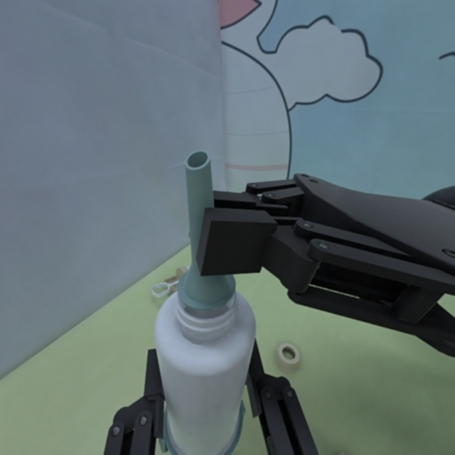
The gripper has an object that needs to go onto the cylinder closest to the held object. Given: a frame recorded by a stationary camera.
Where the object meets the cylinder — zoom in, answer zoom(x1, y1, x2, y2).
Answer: zoom(80, 100, 360, 380)
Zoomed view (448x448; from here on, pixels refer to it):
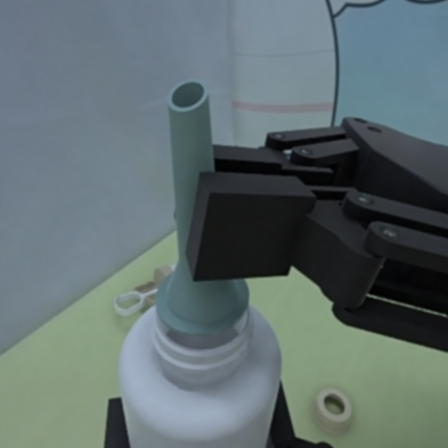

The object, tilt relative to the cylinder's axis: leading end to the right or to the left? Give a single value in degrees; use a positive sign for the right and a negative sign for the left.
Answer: 3

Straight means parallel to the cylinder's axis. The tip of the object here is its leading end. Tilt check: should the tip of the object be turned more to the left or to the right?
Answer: left

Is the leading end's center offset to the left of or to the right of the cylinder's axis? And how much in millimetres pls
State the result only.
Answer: left, 0.1 mm

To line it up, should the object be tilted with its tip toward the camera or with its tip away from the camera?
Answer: Tilt it 2° with its tip toward the camera.

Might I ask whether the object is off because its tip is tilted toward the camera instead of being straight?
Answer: No
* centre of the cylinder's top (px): (203, 310)
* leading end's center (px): (202, 296)
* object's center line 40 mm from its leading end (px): (190, 133)
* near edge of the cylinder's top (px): (203, 354)
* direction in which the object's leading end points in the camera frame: [0.00, 0.85, 0.53]
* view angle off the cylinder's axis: 42 degrees
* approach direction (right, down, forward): [-0.05, 0.86, 0.50]
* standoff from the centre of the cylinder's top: 4.7 mm
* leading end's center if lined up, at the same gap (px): (203, 296)
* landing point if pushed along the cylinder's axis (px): (202, 310)
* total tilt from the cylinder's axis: 4 degrees
